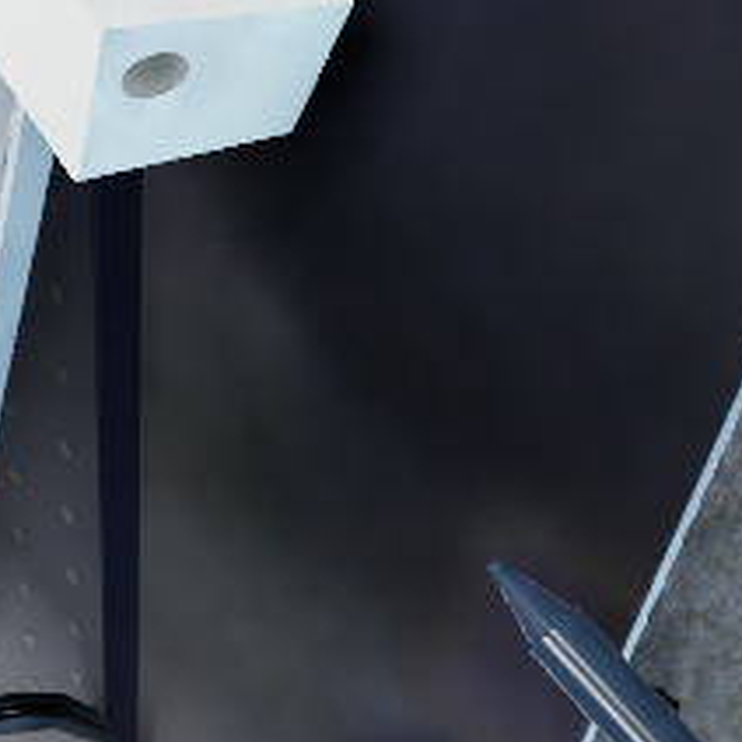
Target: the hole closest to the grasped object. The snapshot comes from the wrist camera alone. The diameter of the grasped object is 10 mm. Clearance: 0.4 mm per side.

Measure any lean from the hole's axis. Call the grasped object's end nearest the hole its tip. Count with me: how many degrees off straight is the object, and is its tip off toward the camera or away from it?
18.1 degrees, away from the camera.
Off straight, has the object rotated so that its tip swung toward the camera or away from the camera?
Away from the camera
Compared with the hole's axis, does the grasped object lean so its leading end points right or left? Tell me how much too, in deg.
Left, 7.6°
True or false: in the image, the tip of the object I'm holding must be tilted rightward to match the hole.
True
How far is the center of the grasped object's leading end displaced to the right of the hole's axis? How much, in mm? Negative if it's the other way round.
0.3
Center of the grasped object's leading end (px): (492, 562)
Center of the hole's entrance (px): (155, 76)
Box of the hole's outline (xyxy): [120, 52, 189, 98]
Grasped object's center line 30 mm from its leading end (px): (623, 705)
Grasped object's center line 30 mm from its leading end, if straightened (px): (596, 713)
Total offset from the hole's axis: 0.5 mm
